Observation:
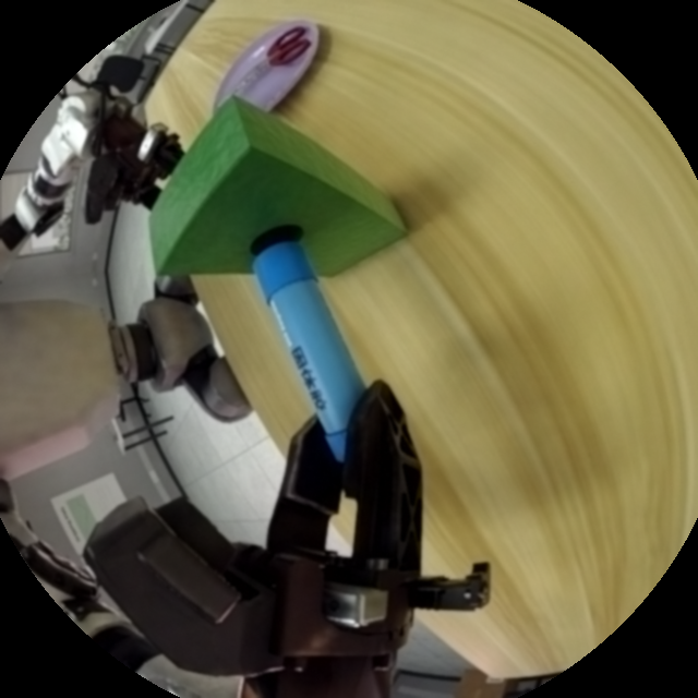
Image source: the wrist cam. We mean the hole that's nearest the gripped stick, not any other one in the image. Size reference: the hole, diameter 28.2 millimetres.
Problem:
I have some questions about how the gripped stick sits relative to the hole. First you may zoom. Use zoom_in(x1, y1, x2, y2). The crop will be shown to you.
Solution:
zoom_in(90, 220, 380, 510)
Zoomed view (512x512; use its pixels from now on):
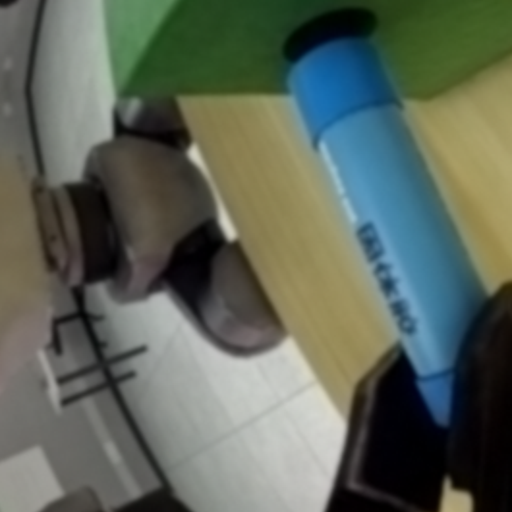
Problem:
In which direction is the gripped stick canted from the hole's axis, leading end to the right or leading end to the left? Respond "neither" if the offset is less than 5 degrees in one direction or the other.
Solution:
neither
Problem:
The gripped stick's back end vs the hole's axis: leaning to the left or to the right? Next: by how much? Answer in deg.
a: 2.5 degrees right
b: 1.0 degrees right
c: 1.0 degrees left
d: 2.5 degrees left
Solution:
a
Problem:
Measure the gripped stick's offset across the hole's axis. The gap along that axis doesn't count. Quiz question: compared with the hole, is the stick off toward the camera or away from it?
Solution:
Away from it
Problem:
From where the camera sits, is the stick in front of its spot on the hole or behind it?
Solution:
behind
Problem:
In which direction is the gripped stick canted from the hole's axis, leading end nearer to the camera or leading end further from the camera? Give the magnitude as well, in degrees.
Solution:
Further, 6.2 degrees
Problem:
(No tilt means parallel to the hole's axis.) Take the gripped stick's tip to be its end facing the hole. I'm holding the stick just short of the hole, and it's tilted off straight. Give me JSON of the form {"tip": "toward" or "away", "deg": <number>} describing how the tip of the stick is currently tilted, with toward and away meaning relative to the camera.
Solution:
{"tip": "away", "deg": 6.2}
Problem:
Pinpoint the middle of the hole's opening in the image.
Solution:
(330, 37)
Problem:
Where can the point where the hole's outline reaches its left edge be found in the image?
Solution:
(283, 56)
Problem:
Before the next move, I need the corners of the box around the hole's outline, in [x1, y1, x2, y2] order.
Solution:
[282, 7, 378, 64]
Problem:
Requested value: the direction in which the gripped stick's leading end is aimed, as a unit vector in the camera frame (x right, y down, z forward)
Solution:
[-0.42, -0.90, 0.11]
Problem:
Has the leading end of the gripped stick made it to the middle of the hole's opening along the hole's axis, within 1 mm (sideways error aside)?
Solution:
No
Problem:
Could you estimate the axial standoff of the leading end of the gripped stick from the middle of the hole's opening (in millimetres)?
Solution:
7.5 mm
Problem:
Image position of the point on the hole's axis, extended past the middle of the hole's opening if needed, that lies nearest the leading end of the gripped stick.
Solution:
(338, 59)
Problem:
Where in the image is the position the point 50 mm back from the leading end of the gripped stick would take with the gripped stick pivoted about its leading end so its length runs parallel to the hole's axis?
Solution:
(396, 235)
